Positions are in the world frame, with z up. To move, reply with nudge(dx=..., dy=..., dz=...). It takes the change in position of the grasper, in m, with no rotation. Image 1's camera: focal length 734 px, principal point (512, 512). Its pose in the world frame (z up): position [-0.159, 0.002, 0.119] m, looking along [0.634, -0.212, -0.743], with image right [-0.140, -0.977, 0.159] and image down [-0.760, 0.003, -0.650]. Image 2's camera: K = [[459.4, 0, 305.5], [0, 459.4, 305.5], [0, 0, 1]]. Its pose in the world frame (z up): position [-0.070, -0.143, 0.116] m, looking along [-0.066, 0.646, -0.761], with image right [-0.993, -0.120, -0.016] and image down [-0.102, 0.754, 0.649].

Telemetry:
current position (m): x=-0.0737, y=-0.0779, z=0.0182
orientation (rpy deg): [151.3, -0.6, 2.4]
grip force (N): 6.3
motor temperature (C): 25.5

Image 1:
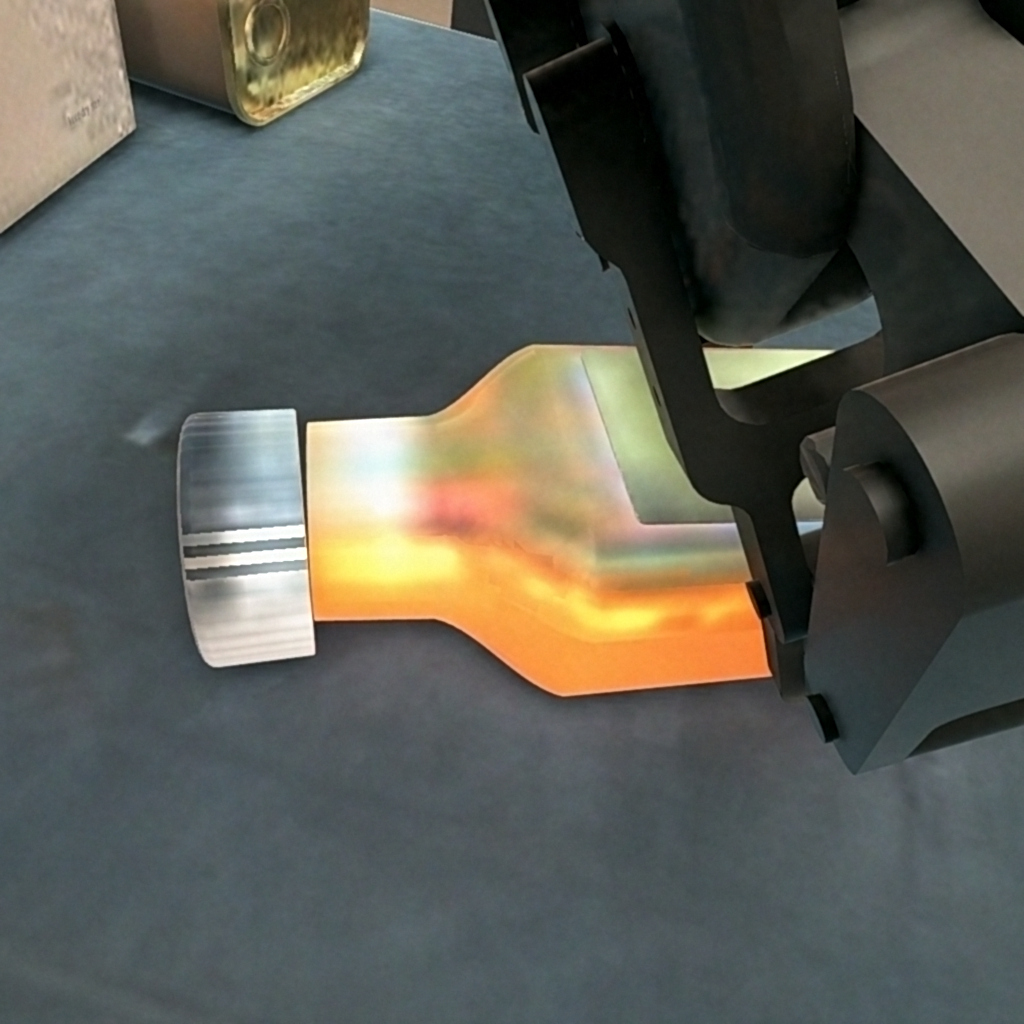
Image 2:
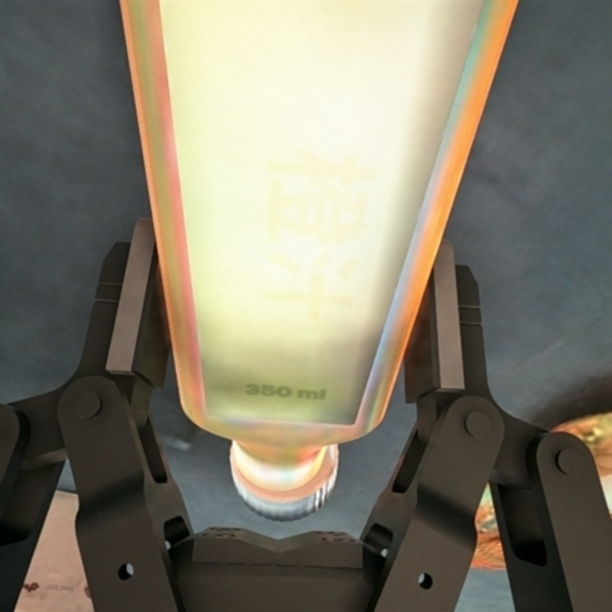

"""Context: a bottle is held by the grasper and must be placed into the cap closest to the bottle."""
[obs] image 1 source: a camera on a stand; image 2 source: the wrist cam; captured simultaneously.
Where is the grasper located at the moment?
x=-0.0737, y=-0.0779, z=0.0182
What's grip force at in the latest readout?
6.3 N
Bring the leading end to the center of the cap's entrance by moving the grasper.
nudge(dx=-0.0020, dy=0.0010, dz=-0.0002)
